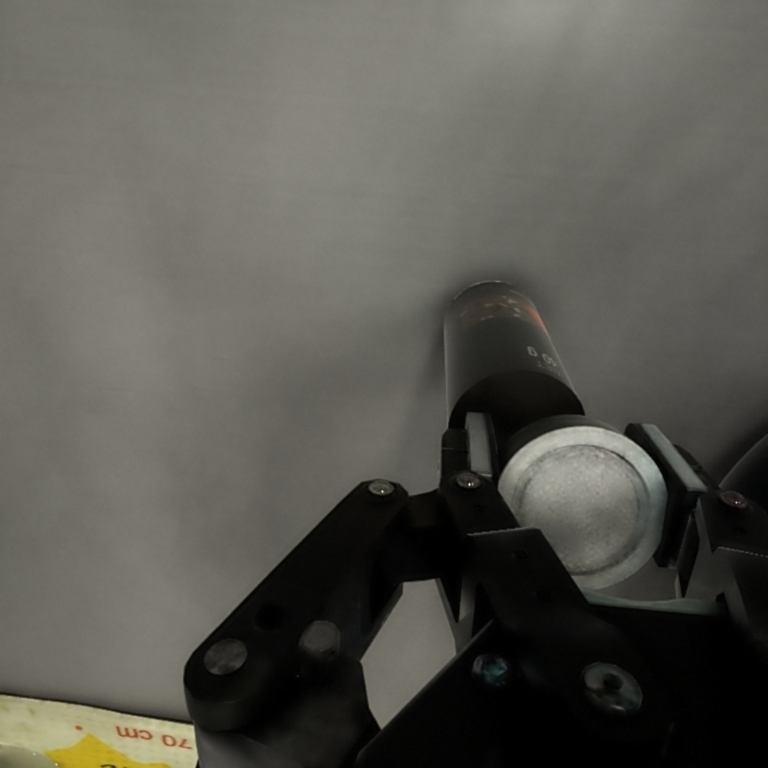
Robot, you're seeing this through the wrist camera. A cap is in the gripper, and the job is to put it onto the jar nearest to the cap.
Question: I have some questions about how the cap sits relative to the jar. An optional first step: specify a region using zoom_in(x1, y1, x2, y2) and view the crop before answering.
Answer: zoom_in(340, 290, 660, 610)
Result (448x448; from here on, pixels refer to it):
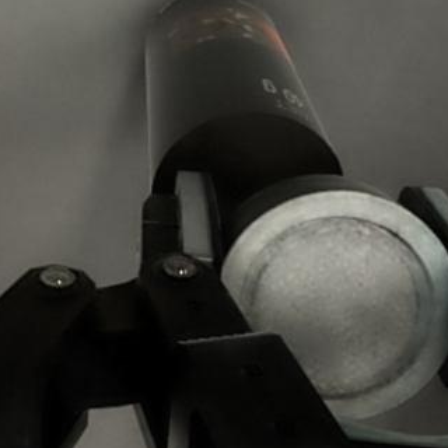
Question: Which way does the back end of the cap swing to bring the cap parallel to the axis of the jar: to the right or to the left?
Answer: left
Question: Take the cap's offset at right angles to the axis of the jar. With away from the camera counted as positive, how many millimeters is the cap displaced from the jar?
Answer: 4.9 mm
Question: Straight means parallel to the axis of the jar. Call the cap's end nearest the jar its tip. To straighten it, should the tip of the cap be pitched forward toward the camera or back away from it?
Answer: The tip should be pitched forward toward the camera.
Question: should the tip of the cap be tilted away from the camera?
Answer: no
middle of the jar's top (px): (246, 198)
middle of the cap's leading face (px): (316, 282)
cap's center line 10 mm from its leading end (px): (330, 303)
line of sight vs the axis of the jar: 32°
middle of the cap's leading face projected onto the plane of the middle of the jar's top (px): (291, 207)
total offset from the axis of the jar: 9.7 mm
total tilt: 17°
